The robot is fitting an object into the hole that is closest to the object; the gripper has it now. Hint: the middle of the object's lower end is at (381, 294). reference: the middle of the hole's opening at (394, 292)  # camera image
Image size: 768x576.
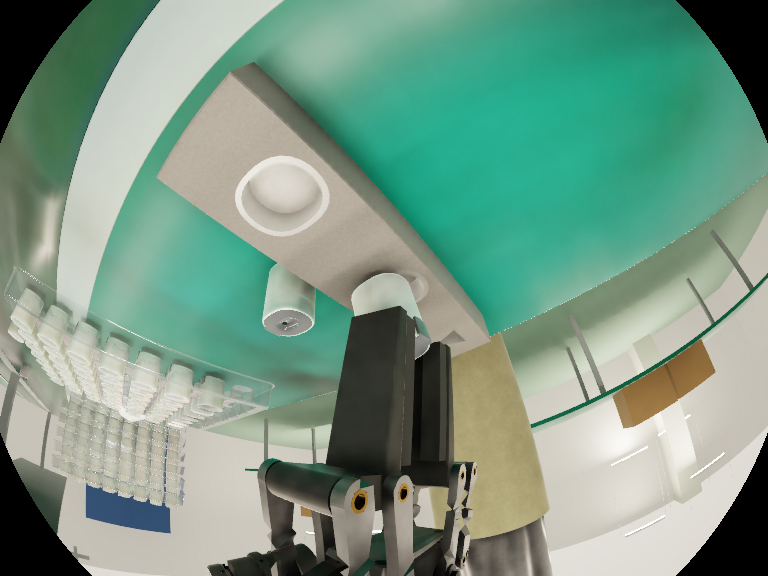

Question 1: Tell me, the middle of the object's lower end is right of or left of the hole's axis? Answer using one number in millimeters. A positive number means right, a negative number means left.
-7
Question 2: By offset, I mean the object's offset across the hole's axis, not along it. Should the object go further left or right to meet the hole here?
right
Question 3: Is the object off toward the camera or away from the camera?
toward the camera
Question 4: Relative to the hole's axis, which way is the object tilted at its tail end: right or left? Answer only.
Right
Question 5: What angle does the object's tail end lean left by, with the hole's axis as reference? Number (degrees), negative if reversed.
-6
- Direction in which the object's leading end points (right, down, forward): [-0.22, -0.72, 0.66]
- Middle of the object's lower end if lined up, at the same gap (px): (396, 299)
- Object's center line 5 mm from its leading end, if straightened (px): (382, 302)
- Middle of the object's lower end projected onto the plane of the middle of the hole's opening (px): (380, 287)
